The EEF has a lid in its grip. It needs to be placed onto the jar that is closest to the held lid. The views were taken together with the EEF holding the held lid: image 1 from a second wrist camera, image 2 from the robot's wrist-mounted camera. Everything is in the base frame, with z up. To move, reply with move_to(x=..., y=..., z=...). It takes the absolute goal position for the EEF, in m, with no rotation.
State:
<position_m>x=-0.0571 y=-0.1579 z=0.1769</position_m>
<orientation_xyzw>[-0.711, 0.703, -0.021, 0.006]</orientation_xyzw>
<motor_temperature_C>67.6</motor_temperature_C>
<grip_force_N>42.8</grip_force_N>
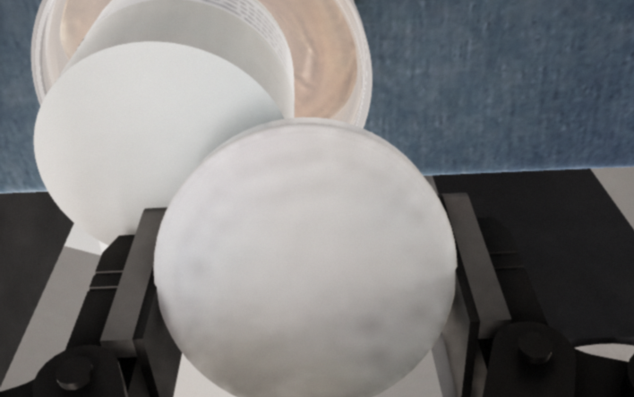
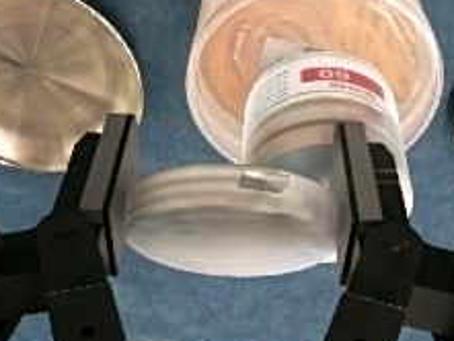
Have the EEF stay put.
move_to(x=-0.0571, y=-0.1579, z=0.1769)
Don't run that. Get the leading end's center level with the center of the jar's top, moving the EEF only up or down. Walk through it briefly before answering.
Now at x=-0.0571 y=-0.1579 z=0.1769
Move by x=0.0000 y=0.0000 z=-0.0140
x: -0.0571 + 0.0000 = -0.0571
y: -0.1579 + 0.0000 = -0.1579
z: 0.1769 - 0.0140 = 0.1629
Answer: move_to(x=-0.0571, y=-0.1579, z=0.1629)
